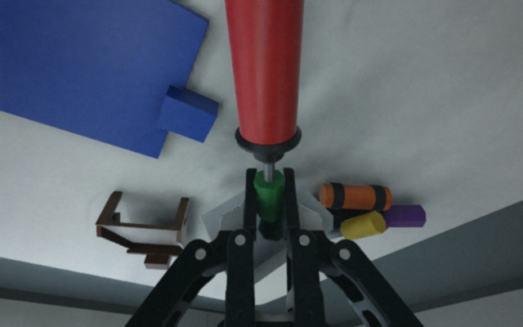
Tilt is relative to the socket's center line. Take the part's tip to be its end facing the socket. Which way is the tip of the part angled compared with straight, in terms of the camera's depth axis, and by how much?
Toward the camera, 3°
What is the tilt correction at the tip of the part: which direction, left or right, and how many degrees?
Right, 10°
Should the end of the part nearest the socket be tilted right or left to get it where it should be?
right
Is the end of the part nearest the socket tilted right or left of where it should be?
left
